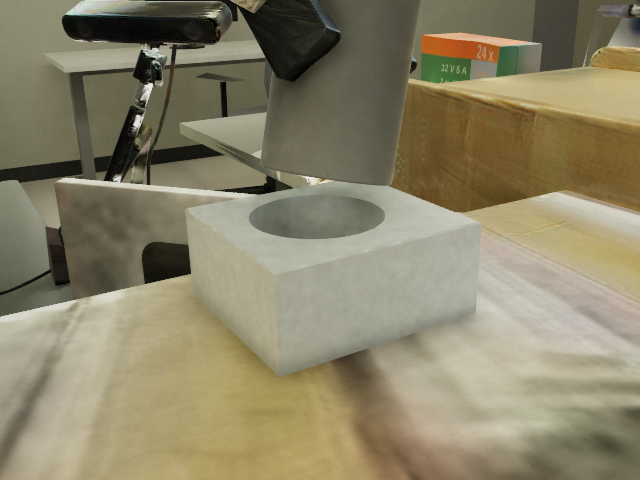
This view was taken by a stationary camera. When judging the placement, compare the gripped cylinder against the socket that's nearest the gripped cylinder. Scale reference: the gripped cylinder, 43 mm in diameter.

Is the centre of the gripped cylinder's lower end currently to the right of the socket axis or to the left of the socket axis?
Right
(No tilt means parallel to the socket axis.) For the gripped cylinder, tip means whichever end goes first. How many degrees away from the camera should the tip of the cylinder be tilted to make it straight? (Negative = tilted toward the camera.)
12°
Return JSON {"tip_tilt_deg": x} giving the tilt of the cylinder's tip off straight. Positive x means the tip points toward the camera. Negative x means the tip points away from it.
{"tip_tilt_deg": 12}
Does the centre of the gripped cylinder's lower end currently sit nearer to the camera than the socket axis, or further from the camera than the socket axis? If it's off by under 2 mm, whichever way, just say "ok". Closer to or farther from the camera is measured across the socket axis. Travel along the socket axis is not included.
Further
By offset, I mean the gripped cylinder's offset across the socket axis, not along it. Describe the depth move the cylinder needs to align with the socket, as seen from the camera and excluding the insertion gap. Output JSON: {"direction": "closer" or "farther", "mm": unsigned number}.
{"direction": "closer", "mm": 6}
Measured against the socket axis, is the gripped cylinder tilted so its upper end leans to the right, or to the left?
Right
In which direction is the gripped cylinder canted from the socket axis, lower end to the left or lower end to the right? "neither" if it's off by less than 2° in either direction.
Left
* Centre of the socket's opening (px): (316,215)
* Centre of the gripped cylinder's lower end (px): (325,175)
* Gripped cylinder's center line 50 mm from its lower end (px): (349,17)
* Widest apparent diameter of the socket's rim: 136 px
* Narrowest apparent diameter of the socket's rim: 44 px
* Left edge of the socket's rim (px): (248,216)
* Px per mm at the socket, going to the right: 3.1
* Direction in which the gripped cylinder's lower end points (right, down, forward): [-0.15, 0.98, 0.15]
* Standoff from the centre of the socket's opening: 11 mm
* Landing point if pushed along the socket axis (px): (326,209)
